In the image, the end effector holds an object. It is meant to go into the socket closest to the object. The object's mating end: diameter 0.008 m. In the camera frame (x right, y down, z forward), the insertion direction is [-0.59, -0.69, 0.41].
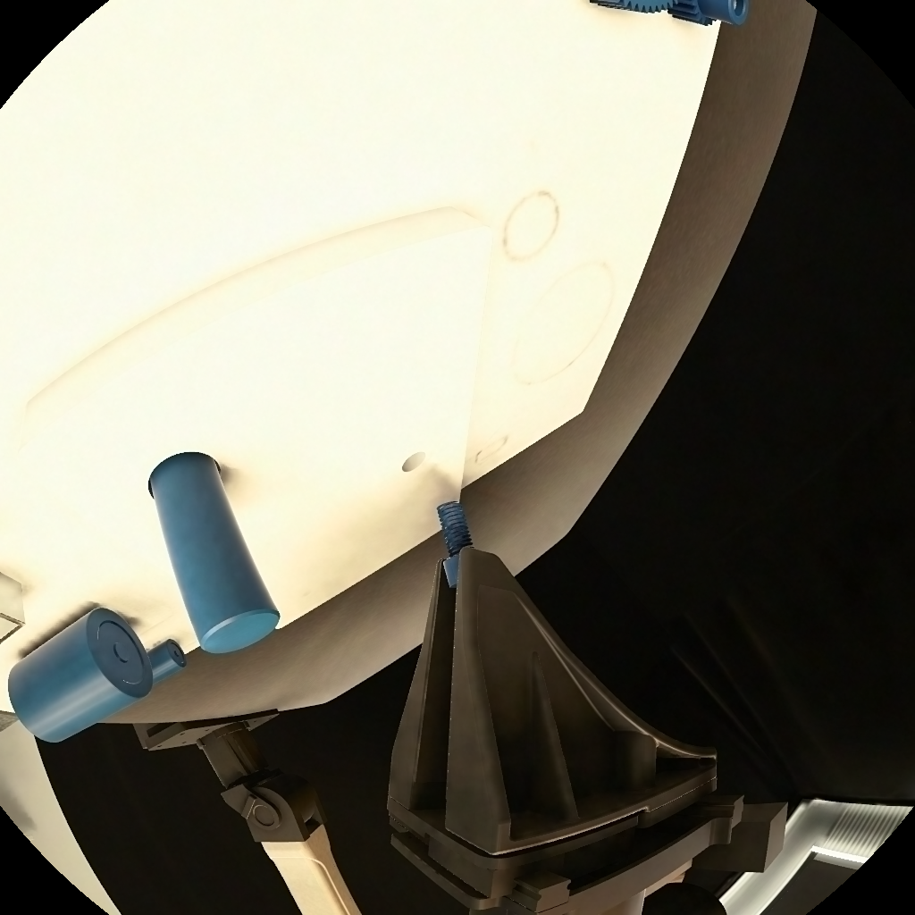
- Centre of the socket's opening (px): (414, 462)
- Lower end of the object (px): (448, 505)
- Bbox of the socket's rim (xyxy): [402, 452, 425, 472]
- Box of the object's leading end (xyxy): [436, 500, 461, 510]
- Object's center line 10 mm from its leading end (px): (457, 535)
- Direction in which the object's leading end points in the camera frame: [-0.26, -0.87, 0.42]
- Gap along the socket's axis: 18 mm
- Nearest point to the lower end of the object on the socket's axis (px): (446, 503)
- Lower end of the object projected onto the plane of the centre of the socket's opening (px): (417, 466)

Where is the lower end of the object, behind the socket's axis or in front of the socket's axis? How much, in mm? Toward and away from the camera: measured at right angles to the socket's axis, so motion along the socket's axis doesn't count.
4 mm behind

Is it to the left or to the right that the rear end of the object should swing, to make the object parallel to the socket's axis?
Right

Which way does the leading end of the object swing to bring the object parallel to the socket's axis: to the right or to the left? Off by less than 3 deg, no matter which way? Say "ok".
Left
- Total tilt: 22 deg
